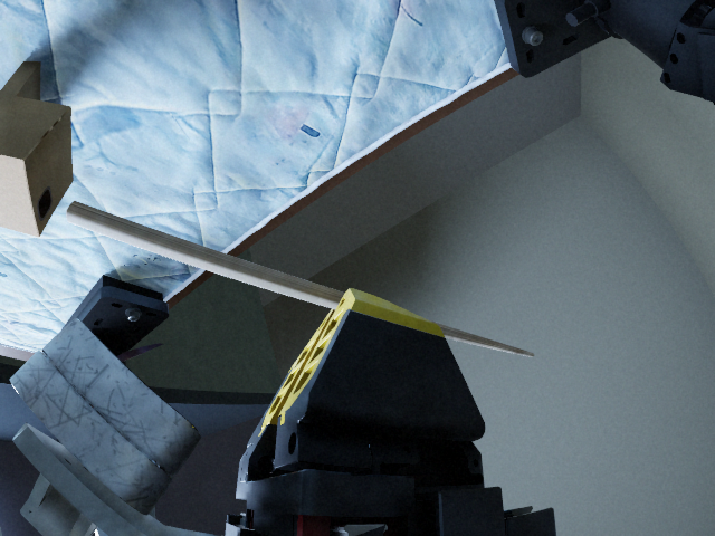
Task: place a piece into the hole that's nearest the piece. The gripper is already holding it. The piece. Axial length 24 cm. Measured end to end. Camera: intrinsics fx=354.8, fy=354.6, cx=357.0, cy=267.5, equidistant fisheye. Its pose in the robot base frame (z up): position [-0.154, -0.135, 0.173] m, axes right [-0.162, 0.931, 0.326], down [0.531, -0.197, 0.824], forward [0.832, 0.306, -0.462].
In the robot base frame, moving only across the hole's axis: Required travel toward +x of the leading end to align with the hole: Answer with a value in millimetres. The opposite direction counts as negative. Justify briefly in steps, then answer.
Move toward the bottom of the picture ≈ -0.3 mm, along [0.53, -0.41, 0.74]
Move away from the viewer ≈ 4.4 mm, along [0.78, -0.10, -0.61]
x: -0.3 × 0.53 + 4.4 × 0.78 = 3.3 mm
=> 3.3

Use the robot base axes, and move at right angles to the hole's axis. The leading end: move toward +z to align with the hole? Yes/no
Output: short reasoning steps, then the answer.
Move toward the bottom of the picture ≈ -0.3 mm, along [0.53, -0.41, 0.74]
Move away from the viewer ≈ 4.4 mm, along [0.78, -0.10, -0.61]
z: -0.3 × 0.74 + 4.4 × -0.61 = -2.9 mm
=> No

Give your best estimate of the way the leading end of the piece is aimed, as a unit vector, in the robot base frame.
[-0.32, -0.87, -0.37]

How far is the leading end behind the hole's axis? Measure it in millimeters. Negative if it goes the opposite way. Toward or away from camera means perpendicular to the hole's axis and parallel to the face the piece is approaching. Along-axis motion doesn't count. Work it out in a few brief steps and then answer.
Leading end at (69, 210), hole at (44, 203)
Gap along the axis ≈ 14.3 mm
Pushed straight in, it lands at (40, 203)
Its miss has a component of 4.5 px toward the viewer
Scale that way ≈ 1.02 px/mm
Offset = 4.5 / 1.02 = 4.4 mm
=> -4.4

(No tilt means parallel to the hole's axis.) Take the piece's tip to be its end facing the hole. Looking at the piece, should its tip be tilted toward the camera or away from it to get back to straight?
toward

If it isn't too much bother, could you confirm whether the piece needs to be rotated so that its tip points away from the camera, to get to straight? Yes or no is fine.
No

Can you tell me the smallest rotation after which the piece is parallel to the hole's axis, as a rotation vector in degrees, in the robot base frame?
[-6, 2, 1]

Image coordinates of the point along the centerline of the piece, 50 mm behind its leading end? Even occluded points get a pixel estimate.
(185, 251)

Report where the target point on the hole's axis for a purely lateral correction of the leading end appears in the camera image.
(73, 211)

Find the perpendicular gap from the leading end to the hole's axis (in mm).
4.4 mm
